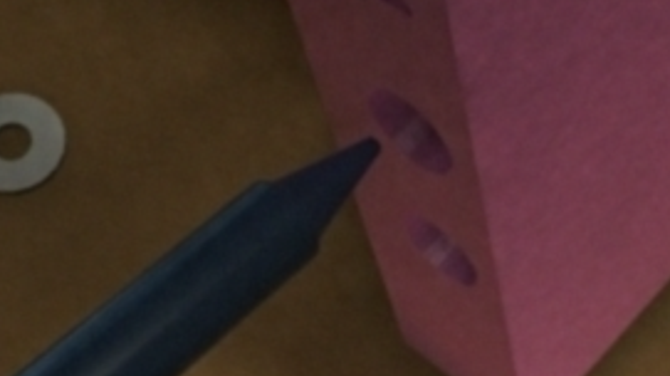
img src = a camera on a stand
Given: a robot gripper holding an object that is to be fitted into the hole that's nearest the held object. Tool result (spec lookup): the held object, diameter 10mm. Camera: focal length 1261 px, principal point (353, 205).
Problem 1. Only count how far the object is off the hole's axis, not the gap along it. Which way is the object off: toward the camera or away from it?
Toward the camera, 4.1 mm.
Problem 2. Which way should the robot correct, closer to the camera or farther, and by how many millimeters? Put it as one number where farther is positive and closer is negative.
+4.1 mm
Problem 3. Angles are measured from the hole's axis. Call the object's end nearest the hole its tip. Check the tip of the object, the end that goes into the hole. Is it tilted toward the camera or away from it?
Away from it
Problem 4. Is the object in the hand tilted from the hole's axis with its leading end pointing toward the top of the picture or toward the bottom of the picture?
Down
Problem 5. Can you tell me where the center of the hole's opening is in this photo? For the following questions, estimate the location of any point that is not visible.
(410, 132)
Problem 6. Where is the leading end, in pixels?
(375, 143)
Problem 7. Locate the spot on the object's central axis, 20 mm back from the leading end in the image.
(244, 253)
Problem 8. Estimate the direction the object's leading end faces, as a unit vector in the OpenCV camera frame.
[0.66, -0.57, 0.49]
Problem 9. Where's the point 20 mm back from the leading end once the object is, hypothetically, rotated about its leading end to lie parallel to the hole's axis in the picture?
(243, 271)
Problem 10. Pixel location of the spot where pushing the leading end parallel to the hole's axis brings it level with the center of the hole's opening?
(408, 111)
